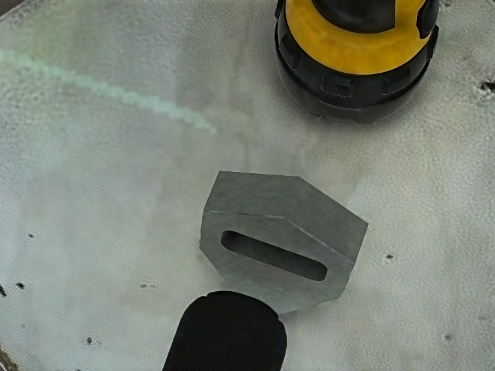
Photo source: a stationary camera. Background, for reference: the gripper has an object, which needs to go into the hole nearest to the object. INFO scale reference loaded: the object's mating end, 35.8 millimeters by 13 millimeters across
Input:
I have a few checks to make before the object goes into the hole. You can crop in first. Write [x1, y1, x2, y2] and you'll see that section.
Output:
[150, 151, 370, 371]
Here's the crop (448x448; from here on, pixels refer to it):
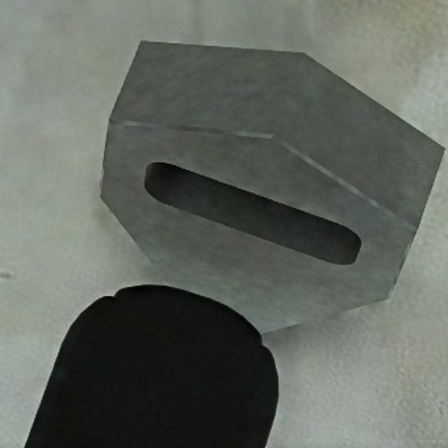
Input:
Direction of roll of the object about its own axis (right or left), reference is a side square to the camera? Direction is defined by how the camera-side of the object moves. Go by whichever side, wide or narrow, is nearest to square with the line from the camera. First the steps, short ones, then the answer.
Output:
Across its leading end, its midline runs from (143, 285) to (245, 317)
Square to the camera, that would run from (143, 284) to (244, 318)
So it's rolled about 2° left
So: left
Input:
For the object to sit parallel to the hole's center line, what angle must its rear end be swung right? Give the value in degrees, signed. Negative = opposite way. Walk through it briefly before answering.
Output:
Leading end at (194, 301)
20 mm back along its center line: (160, 402)
If it were straight, that would be at (155, 403)
The difference has a component of 4.1 px right
At about 5.84 px/mm, that's 4.1 / 5.84 = 0.7 mm
Its rear end leans asin(0.7 / 20) = 2° that way, so its leading end points left
So: -2
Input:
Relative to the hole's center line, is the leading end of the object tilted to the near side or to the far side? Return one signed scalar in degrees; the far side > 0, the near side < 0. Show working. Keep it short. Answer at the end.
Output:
If it were straight, the object would be seen about 68° from end-on
It's seen about 65° from end-on
Its rear end leans 68 - 65 = 3° to the near side, so its leading end points to the far side
So: 3
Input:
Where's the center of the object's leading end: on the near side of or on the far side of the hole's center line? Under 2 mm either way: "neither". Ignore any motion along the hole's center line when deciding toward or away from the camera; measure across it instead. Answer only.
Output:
far side
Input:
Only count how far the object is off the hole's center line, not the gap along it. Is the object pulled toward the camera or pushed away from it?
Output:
pushed
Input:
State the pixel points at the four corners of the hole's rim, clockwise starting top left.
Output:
(148, 155), (365, 233), (352, 270), (141, 195)
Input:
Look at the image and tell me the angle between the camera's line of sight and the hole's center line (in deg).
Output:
66°
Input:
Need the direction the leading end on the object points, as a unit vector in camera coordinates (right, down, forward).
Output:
[0.29, -0.82, 0.50]
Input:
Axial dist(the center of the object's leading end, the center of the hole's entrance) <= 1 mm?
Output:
no
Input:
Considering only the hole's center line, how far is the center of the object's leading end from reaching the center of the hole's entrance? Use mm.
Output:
17.9 mm
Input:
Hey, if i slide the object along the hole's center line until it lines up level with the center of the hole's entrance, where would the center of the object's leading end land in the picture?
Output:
(227, 214)
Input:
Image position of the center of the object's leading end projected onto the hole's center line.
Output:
(218, 302)
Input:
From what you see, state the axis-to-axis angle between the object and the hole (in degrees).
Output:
4°
